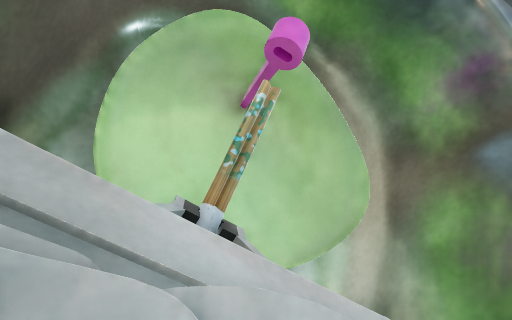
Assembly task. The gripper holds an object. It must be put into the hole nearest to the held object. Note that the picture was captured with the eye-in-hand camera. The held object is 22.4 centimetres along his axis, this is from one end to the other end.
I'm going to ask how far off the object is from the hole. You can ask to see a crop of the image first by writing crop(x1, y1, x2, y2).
crop(220, 20, 350, 150)
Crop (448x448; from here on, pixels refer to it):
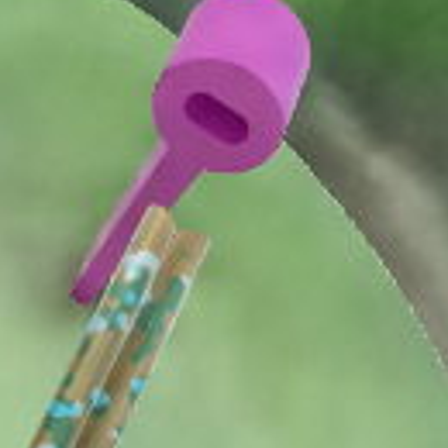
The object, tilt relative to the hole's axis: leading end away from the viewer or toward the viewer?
toward
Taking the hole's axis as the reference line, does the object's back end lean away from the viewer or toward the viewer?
away
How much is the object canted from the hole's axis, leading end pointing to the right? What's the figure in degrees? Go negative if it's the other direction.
2
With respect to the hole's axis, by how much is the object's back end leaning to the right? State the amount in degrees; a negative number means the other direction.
-2
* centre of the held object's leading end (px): [179, 224]
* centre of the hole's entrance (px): [216, 118]
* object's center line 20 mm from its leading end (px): [140, 306]
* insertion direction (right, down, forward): [0.31, -0.80, 0.52]
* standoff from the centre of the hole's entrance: 0.0315 m
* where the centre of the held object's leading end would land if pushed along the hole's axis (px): [222, 122]
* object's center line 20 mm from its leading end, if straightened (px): [148, 298]
